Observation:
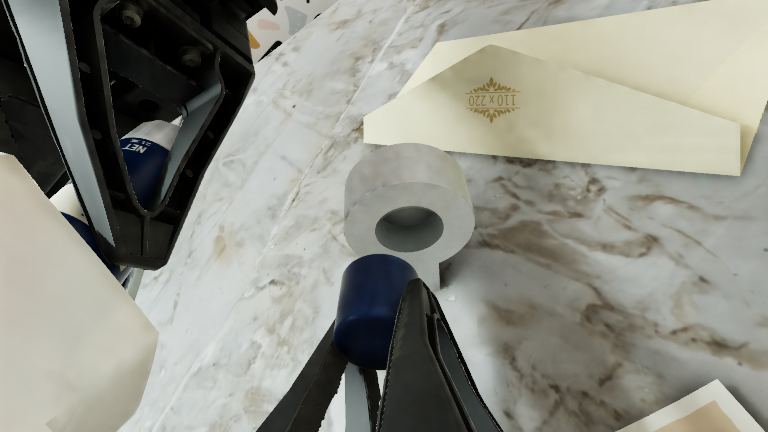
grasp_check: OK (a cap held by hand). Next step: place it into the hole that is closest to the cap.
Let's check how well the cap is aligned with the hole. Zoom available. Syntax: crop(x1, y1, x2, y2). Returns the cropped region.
crop(220, 50, 540, 370)
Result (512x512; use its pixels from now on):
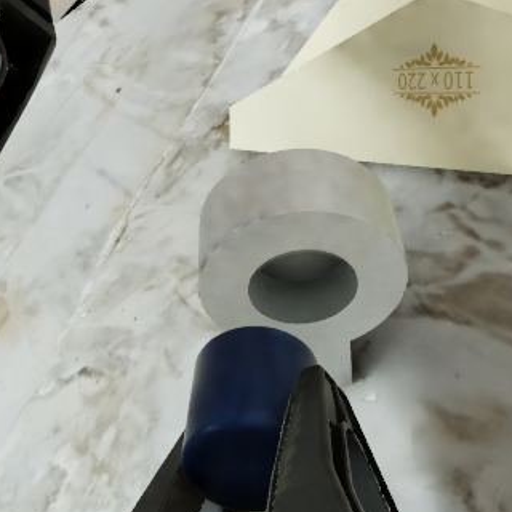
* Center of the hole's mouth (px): (303, 288)
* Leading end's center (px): (256, 373)
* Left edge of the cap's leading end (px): (195, 375)
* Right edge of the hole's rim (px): (358, 284)
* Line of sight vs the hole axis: 48°
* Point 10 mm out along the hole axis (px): (306, 319)
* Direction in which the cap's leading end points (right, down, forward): [0.03, -0.57, 0.82]
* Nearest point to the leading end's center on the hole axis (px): (315, 393)
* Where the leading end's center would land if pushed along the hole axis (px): (252, 267)
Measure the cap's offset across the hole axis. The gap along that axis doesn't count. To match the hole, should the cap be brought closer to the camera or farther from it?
Farther
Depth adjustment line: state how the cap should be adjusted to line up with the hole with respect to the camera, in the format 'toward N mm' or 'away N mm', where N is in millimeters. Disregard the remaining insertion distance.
away 9.3 mm
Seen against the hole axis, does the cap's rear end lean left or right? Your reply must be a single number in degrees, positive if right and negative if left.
-3
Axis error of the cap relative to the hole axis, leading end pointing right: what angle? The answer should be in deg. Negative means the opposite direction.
3
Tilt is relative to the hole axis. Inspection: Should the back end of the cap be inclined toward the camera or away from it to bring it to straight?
The back end should be inclined 11° away from the camera.
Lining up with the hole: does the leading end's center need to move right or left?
Right
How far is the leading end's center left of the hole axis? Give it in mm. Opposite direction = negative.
12.0
